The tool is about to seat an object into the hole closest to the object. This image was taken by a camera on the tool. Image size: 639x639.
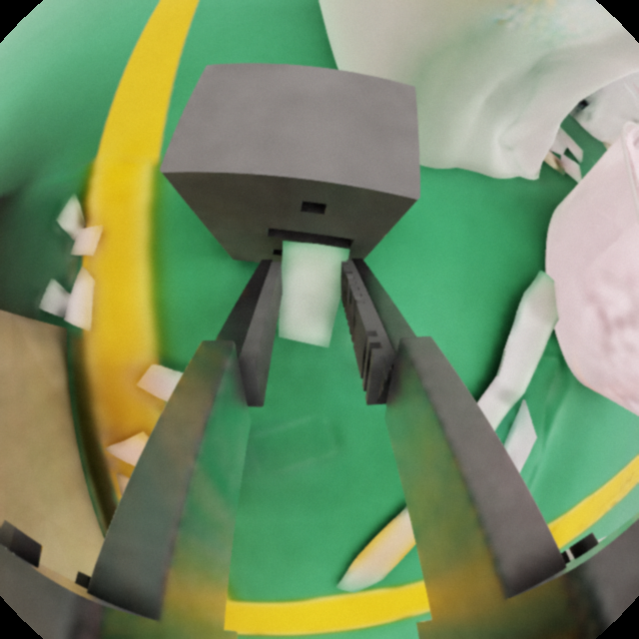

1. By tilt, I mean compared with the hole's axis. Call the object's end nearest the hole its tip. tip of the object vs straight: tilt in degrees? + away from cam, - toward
-12°
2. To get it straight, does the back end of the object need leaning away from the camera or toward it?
Toward the camera
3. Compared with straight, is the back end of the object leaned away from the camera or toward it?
Away from the camera
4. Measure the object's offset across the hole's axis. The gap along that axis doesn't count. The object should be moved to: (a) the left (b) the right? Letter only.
a
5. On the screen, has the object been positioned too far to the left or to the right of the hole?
It has been positioned too far to the right.
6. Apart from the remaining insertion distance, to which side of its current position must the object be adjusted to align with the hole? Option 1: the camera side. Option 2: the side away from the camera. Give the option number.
1
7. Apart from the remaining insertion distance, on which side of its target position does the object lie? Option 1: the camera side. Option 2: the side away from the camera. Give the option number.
2
